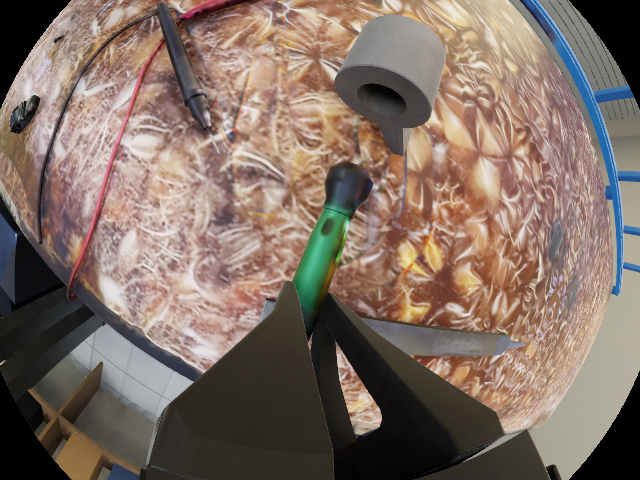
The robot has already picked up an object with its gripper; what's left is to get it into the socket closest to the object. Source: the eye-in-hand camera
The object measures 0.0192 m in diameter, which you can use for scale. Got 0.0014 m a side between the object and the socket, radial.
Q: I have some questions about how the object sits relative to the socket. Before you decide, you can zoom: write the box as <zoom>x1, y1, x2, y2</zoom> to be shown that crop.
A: <zoom>210, 0, 560, 350</zoom>
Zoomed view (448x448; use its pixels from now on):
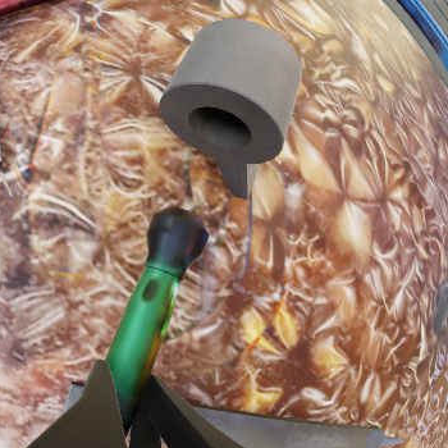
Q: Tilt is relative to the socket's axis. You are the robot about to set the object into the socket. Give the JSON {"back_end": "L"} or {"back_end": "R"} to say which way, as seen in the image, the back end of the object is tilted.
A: {"back_end": "R"}
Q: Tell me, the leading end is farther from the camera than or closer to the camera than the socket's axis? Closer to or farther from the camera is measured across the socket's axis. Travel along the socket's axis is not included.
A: Farther
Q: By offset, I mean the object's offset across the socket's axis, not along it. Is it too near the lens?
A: No
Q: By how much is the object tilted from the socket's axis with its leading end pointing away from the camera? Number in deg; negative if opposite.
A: +1
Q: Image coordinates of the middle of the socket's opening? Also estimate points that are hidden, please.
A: (219, 128)
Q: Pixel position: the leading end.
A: (184, 216)
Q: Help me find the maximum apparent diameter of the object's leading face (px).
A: 50 px
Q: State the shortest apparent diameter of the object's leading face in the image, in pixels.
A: 14 px
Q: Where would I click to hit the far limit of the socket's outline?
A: (213, 143)
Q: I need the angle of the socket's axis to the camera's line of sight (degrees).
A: 56°
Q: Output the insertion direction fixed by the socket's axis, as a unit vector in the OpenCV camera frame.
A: [0.38, -0.92, -0.05]
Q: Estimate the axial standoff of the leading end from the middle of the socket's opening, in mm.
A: 32.8 mm
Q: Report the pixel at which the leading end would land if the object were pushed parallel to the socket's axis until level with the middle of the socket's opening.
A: (217, 135)
